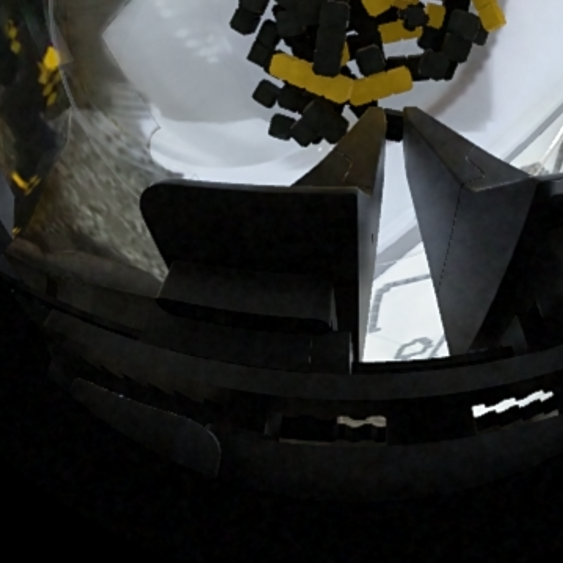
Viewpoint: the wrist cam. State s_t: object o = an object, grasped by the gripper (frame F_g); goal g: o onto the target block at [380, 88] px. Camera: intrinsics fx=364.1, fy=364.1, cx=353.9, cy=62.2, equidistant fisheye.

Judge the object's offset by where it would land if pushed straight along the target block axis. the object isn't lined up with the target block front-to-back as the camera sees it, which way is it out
back, away from the camera
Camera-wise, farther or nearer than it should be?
Farther
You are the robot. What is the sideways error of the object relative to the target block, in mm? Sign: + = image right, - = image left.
+2 mm
